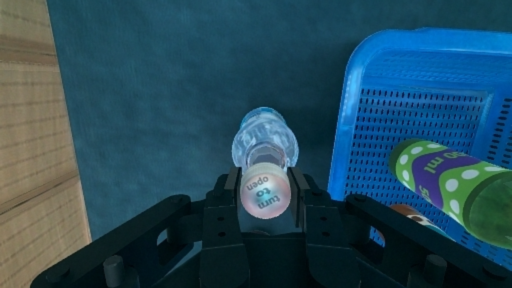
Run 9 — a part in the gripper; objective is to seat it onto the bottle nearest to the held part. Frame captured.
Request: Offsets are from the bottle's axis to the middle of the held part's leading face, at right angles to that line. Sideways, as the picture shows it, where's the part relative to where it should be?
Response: Too far left

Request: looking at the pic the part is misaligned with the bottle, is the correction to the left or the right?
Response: to the right

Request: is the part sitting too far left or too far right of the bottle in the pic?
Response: too far left

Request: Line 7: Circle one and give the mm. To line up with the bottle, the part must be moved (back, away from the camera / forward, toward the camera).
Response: Forward, toward the camera, 2.1 mm

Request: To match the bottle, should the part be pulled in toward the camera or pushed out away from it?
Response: Pulled in
